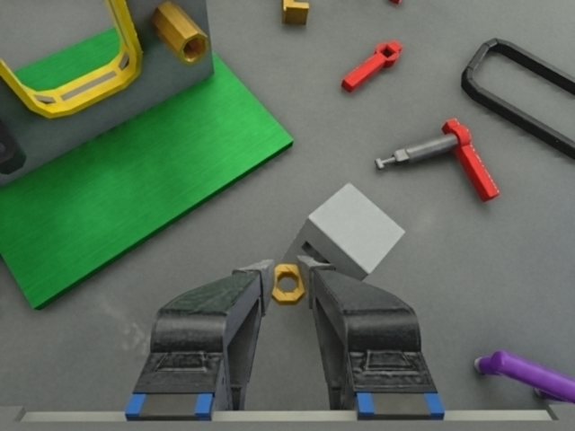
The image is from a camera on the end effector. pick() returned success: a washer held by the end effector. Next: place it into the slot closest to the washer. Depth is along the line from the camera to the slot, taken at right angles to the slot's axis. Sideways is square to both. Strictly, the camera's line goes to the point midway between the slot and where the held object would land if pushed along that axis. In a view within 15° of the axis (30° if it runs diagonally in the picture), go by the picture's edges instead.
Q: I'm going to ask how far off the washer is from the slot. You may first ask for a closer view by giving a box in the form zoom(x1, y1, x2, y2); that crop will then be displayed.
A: zoom(280, 200, 390, 310)
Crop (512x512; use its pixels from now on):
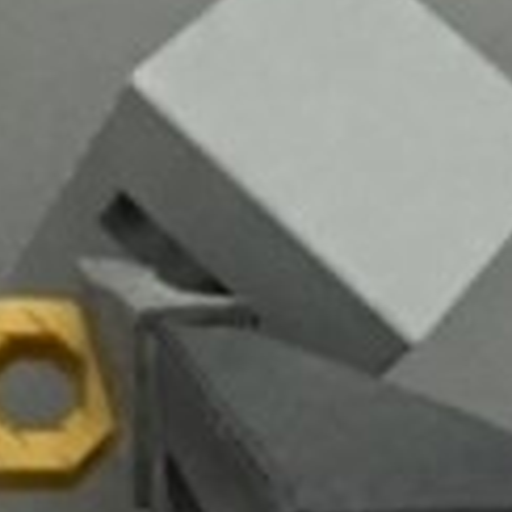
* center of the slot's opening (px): (176, 269)
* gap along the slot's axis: 10 mm
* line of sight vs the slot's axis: 54°
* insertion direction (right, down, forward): [0.63, -0.50, 0.59]
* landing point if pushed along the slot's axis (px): (156, 274)
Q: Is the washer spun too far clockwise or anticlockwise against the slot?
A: anticlockwise
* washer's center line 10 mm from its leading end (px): (25, 400)
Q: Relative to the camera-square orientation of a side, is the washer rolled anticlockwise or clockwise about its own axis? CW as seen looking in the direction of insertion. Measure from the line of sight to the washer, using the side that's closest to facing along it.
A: anticlockwise
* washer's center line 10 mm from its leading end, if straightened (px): (31, 394)
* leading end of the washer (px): (94, 333)
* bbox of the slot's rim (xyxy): [96, 186, 260, 351]
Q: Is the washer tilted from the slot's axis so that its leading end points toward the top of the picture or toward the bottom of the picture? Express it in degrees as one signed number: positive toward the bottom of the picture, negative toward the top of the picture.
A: 0
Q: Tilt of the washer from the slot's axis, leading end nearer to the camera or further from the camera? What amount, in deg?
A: nearer, 13°
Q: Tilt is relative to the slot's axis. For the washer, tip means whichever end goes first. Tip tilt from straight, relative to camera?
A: 13° toward the camera.
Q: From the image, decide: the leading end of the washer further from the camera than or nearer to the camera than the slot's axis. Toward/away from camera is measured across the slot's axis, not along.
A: further
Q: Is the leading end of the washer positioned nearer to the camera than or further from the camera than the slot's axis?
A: further
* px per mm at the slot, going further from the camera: 5.7
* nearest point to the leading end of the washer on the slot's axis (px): (114, 329)
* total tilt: 13°
